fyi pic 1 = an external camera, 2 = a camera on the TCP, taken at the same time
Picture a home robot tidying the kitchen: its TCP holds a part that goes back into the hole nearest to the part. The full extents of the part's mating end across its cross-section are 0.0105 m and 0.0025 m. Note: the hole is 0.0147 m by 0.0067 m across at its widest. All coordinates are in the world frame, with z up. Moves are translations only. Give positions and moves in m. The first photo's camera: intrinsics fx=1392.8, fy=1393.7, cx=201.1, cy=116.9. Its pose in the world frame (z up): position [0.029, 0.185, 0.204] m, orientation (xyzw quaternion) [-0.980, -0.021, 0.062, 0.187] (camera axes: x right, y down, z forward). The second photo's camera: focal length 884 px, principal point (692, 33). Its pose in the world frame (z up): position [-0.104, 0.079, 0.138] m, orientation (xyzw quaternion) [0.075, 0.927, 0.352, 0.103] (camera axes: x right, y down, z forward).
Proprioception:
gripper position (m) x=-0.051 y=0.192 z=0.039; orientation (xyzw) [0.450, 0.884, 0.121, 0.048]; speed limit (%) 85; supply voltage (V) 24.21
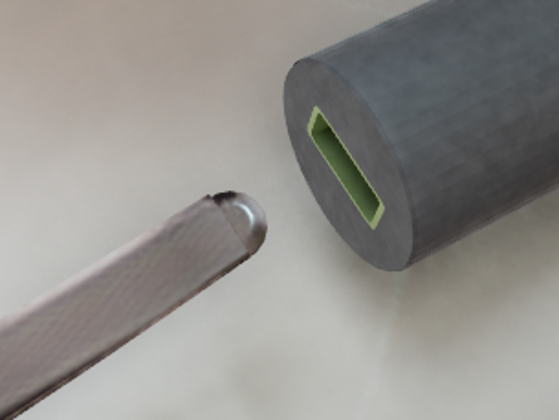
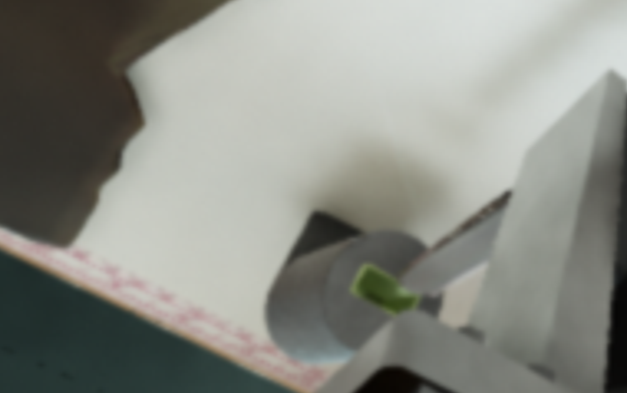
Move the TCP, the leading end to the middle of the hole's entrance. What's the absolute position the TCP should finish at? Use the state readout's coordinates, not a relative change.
x=-0.041 y=0.199 z=0.035
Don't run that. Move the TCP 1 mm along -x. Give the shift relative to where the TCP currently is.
x=-0.001 y=0.000 z=0.000
